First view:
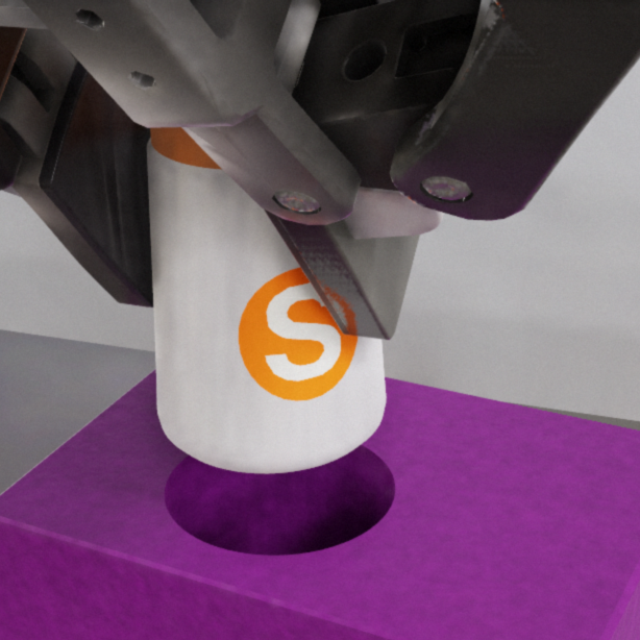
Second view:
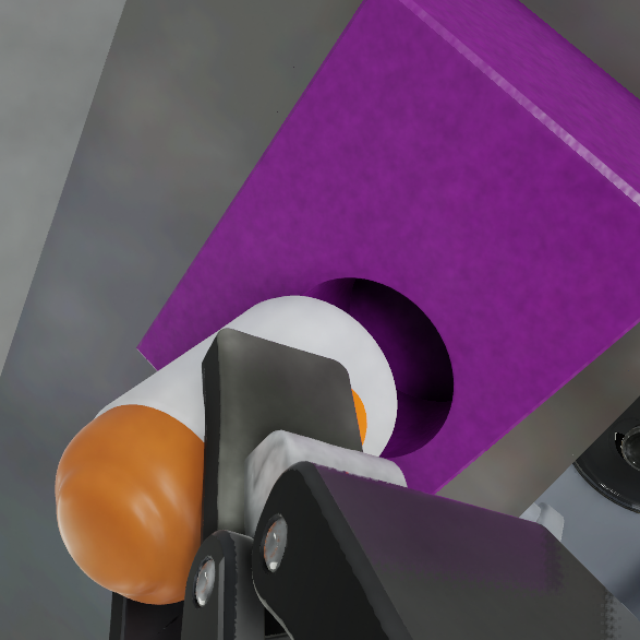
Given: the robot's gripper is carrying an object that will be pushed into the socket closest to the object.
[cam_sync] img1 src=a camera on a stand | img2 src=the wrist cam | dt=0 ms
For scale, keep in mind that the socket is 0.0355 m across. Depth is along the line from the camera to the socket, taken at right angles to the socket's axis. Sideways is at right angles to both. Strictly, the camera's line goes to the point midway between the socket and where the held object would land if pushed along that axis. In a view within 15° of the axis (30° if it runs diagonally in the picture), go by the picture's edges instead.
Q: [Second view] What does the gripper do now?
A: Move the object 3.2 mm down in the image and 3.4 mm closer to the camera. Then push it straight in.
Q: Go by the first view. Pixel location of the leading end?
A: (272, 420)
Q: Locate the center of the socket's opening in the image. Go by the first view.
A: (279, 487)
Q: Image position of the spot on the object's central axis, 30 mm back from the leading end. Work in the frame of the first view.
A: (262, 240)
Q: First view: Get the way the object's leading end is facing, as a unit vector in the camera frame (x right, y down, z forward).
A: [0.06, 0.87, 0.50]
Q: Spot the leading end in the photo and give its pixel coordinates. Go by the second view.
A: (313, 382)
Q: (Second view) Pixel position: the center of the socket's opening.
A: (360, 370)
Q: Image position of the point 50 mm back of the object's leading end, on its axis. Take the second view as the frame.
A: (140, 509)
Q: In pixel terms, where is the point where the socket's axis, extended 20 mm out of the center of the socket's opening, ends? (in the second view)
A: (305, 410)
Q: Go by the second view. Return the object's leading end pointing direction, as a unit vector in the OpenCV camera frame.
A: [0.61, -0.34, 0.71]
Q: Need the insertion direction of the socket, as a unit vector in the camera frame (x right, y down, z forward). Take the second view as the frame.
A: [0.62, -0.33, 0.71]
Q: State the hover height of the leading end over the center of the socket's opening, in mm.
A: 9.3 mm
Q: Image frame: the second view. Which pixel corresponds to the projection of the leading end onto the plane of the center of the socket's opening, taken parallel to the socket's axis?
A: (338, 365)
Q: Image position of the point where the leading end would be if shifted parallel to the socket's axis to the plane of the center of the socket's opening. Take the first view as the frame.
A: (274, 471)
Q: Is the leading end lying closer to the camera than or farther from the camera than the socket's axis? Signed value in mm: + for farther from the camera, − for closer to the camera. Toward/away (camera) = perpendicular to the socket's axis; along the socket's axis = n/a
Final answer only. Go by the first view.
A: 4.6
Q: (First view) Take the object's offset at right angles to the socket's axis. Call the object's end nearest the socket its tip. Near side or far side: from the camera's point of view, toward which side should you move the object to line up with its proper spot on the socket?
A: Near side
